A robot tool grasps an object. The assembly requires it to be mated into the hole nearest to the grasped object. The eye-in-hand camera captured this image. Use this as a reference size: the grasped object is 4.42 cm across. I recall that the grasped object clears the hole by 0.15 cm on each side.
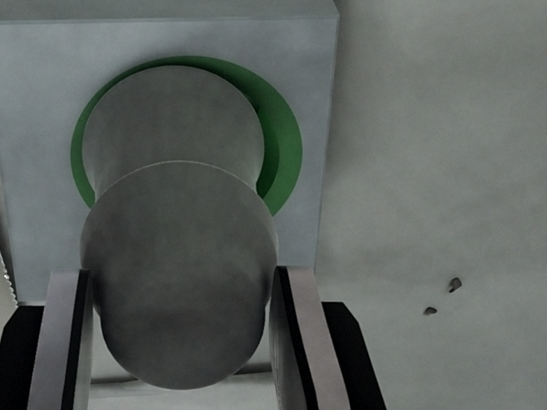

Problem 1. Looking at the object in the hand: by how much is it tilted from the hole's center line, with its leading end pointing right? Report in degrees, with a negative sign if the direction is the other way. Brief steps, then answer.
Leading end at (173, 148)
50 mm back along its center line: (179, 264)
If it were straight, that would be at (177, 286)
The difference has a component of 3.5 px right
At about 5.19 px/mm, that's 3.5 / 5.19 = 0.7 mm
Its tail end leans asin(0.7 / 50) = 1° that way, so its leading end points left
So: -1
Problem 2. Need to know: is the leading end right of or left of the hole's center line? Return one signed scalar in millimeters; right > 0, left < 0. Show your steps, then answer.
Leading end at (173, 148), hole at (186, 159)
Gap along the axis ≈ 4.8 mm
Pushed straight in, it lands at (172, 138)
Its miss has a component of 12.8 px left
Scale that way ≈ 3.96 px/mm
Offset = 12.8 / 3.96 = 3.2 mm
So: -3.2
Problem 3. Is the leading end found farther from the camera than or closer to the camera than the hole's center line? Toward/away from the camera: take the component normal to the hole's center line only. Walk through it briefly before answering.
Leading end at (173, 148), hole at (186, 159)
Gap along the axis ≈ 4.8 mm
Pushed straight in, it lands at (172, 138)
Its miss has a component of 22.3 px closer to the camera
Scale that way ≈ 3.35 px/mm
Offset = 22.3 / 3.35 = 6.7 mm
So: closer
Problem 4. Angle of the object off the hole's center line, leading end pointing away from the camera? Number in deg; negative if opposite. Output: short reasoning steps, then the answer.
If it were straight, the object would be seen about 32° from end-on
It's seen about 26° from end-on
Its tail end leans 32 - 26 = 6° closer to the camera, so its leading end points farther from the camera
So: 6
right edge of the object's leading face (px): (263, 144)
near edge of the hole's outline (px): (183, 77)
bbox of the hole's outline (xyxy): [93, 77, 279, 233]
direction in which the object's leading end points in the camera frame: [-0.02, -0.40, 0.91]
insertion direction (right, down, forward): [-0.02, -0.50, 0.87]
